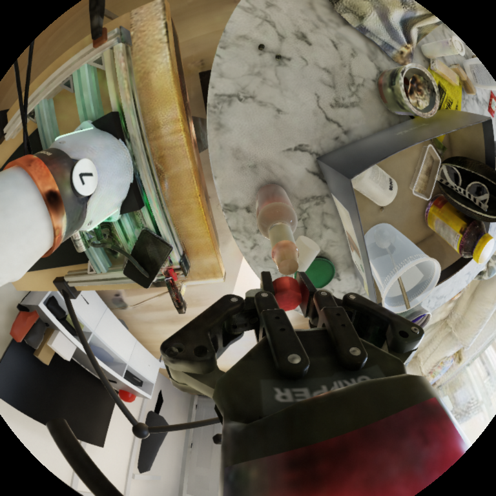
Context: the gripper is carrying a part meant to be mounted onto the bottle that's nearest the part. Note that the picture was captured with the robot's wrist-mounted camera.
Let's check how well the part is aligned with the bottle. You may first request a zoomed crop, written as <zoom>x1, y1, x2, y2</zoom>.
<zoom>230, 240, 330, 340</zoom>
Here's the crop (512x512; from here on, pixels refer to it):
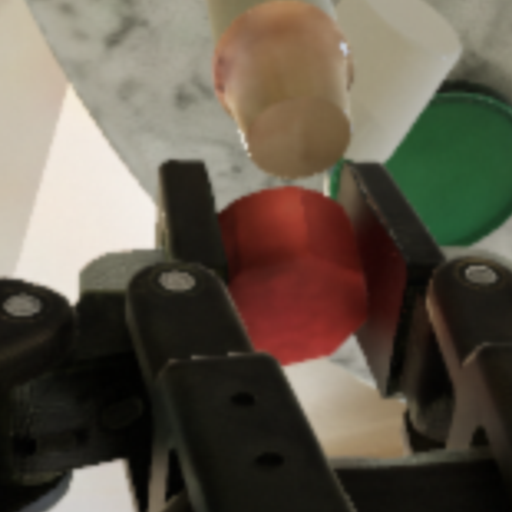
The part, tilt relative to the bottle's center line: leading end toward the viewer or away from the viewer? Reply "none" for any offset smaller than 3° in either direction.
none
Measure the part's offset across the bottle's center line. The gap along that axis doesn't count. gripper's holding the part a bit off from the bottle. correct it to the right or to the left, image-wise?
to the right
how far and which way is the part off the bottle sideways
6.8 mm left
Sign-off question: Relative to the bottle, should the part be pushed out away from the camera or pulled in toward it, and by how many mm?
In toward the camera, 3.0 mm
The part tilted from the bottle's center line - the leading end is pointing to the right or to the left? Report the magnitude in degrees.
0°
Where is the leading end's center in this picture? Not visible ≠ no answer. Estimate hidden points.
[277, 245]
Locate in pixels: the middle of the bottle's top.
[299, 139]
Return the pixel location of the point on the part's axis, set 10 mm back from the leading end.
[285, 292]
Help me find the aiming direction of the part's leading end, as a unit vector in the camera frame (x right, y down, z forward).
[0.01, -0.55, 0.84]
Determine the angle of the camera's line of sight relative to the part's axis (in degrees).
45°
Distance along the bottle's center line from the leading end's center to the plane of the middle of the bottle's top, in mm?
20.5 mm
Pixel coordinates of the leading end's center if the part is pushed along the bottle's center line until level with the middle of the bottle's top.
[262, 161]
